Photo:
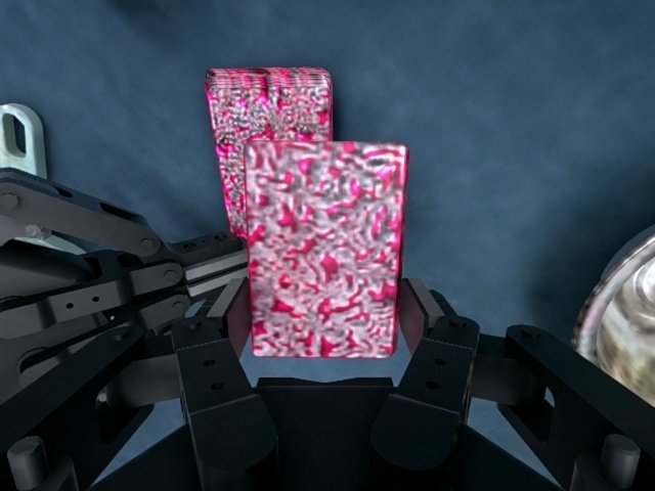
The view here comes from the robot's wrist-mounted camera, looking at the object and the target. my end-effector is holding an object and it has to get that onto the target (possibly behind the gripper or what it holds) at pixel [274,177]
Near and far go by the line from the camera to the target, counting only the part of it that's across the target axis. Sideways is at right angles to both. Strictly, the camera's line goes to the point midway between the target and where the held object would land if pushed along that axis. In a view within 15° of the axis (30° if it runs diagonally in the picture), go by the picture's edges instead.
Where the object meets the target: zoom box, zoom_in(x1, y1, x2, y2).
zoom_in(140, 10, 540, 410)
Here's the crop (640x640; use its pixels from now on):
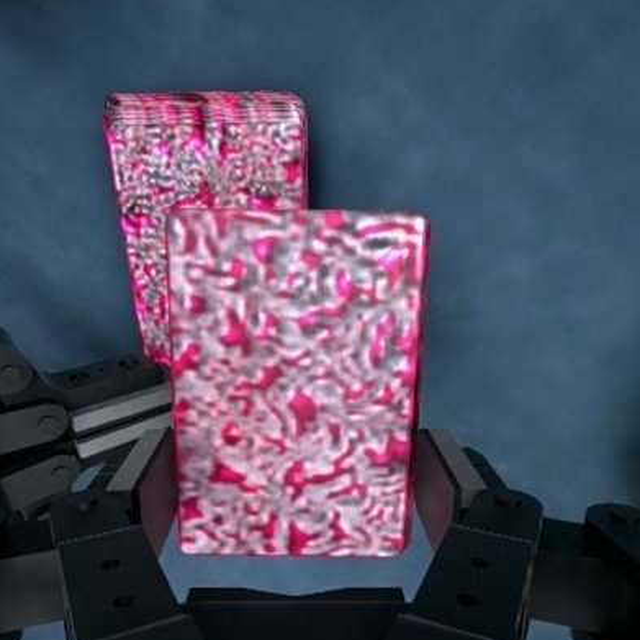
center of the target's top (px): [215, 268]
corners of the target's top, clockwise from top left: [102, 117], [304, 114], [310, 394], [147, 386]
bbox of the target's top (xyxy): [102, 114, 310, 394]
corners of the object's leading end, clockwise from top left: [173, 213], [431, 214], [409, 550], [190, 549]
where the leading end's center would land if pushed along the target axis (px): [323, 317]
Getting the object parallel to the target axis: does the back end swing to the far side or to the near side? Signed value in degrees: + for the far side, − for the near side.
15
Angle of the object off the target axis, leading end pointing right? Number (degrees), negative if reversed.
-2
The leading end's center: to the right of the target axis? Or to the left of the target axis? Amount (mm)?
37.9 mm right
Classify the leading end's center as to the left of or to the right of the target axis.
right
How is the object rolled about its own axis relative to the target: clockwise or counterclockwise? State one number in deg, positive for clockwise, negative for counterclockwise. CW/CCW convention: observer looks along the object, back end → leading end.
1
